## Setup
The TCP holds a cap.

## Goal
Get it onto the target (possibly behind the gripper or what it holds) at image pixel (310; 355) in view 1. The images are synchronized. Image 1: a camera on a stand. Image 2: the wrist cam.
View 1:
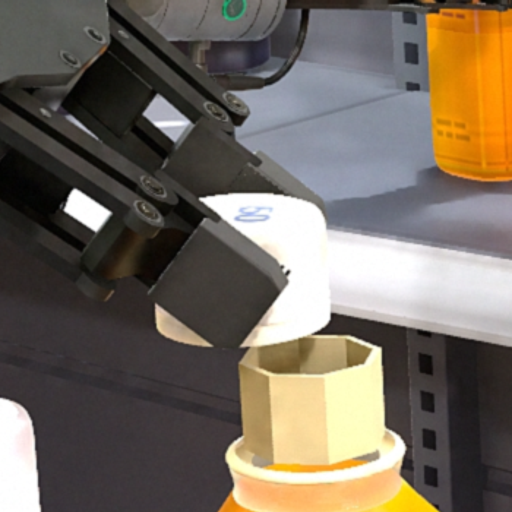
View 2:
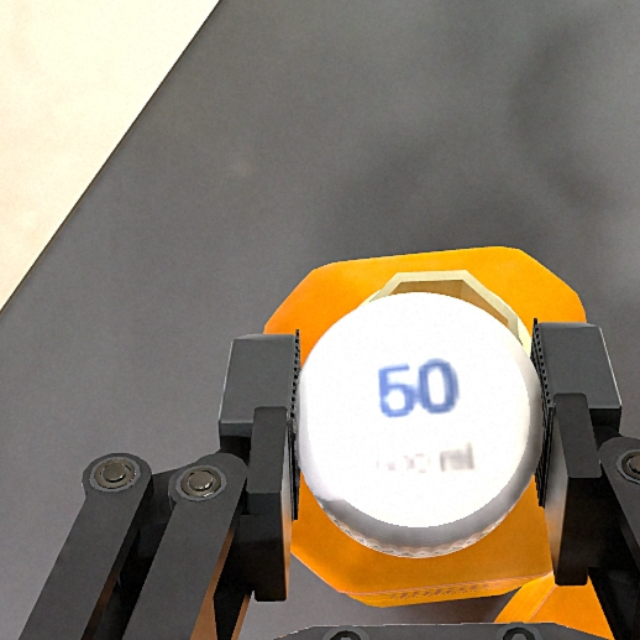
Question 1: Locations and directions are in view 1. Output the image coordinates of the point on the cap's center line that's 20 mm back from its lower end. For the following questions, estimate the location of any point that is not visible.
(237,217)
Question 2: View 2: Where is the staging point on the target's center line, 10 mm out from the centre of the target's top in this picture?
(435,338)
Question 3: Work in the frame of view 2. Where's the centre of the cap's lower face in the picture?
(417,438)
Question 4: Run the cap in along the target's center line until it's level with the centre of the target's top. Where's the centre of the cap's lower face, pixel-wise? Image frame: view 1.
(245,349)
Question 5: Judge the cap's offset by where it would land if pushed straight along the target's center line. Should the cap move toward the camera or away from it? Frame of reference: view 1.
toward
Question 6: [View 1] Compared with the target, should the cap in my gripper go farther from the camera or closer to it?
It should go closer to the camera.
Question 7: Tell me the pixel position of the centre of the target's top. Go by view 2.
(435,353)
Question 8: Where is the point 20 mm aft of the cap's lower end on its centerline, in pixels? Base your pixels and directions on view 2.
(418,414)
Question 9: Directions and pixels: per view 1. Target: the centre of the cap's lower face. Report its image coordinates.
(243,321)
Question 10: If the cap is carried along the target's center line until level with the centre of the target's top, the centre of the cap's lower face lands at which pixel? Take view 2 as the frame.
(417,443)
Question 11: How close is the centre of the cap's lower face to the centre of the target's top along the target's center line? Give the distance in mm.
5.6 mm
